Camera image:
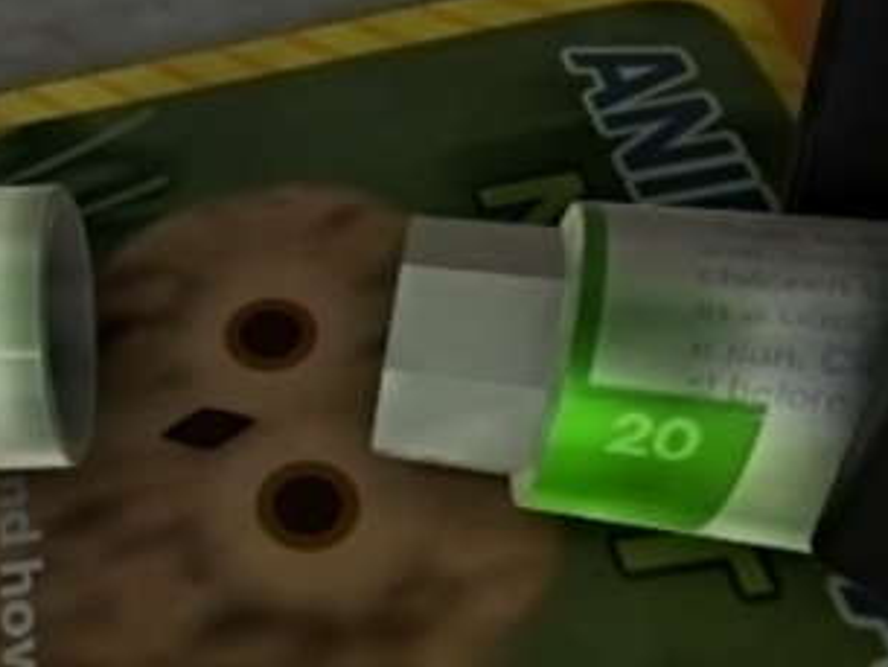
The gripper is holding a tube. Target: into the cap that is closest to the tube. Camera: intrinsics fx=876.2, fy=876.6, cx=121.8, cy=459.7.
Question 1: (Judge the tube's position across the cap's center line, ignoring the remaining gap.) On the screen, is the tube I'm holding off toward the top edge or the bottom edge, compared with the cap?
bottom

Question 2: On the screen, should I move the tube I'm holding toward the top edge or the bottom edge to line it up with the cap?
top

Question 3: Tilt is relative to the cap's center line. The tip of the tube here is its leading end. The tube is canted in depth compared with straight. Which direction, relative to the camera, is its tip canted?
Away from the camera

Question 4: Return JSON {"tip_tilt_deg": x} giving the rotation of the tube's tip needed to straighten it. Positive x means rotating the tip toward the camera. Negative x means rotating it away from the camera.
{"tip_tilt_deg": 10}

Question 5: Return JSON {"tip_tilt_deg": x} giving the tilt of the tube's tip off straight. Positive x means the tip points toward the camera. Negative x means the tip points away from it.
{"tip_tilt_deg": -10}

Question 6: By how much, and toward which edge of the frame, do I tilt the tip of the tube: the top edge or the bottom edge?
9° toward the bottom edge

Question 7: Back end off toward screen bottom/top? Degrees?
Toward screen bottom, 9°
